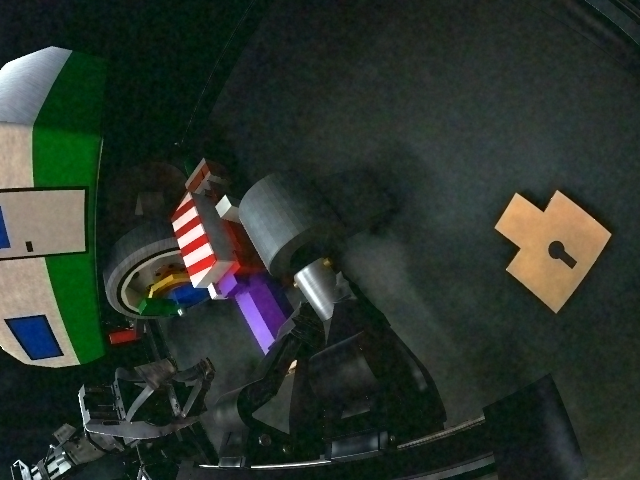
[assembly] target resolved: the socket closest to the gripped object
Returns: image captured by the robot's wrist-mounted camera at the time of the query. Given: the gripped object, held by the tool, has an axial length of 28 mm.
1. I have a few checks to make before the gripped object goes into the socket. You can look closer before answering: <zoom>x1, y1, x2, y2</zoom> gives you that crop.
<zoom>250, 200, 380, 330</zoom>
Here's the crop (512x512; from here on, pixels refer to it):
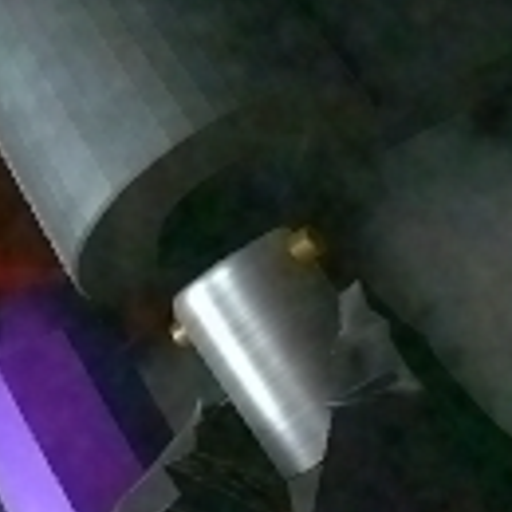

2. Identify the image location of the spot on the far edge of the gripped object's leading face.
(233, 269)

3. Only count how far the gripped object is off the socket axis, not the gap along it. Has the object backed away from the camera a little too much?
Yes

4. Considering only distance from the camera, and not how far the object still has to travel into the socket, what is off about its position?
It is too far from the camera

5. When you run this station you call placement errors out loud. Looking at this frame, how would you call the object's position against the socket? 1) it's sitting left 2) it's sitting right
1

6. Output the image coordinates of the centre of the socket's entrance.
(230, 203)

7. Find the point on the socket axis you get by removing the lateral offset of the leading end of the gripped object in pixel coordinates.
(254, 240)

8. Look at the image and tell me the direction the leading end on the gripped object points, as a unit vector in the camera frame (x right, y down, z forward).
[-0.55, -0.82, 0.16]

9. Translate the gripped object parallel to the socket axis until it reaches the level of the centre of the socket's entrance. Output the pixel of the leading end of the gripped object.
(205, 227)

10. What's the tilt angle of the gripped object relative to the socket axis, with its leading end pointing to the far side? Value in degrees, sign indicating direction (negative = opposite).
-15.3

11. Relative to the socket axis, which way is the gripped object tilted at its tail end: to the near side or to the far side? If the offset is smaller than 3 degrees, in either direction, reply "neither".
far side

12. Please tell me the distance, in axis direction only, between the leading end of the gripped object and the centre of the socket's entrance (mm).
6.3 mm

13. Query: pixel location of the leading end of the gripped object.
(229, 264)
